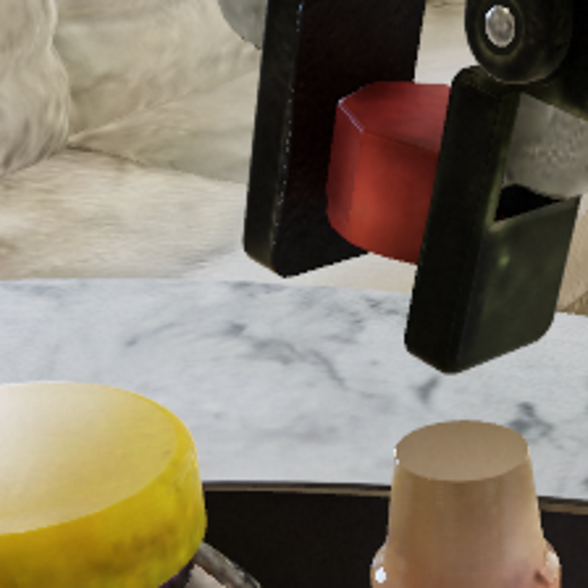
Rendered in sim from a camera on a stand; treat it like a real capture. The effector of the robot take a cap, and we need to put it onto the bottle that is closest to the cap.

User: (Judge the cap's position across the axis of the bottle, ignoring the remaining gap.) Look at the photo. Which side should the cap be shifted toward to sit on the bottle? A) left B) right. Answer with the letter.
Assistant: B
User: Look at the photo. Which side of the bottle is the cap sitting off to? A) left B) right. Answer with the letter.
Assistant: A
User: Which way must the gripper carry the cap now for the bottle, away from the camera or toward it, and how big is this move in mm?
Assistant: Toward the camera, 3.2 mm.
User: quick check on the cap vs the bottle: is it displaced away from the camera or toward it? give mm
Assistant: away from the camera, 3.2 mm
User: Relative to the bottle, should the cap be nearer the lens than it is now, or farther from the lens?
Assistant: Nearer
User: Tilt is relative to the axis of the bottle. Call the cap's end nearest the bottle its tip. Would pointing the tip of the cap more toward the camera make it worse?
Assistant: No
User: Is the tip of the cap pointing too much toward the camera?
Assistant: No
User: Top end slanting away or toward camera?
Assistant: toward
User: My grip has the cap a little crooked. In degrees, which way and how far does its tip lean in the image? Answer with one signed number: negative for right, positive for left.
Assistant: 11°
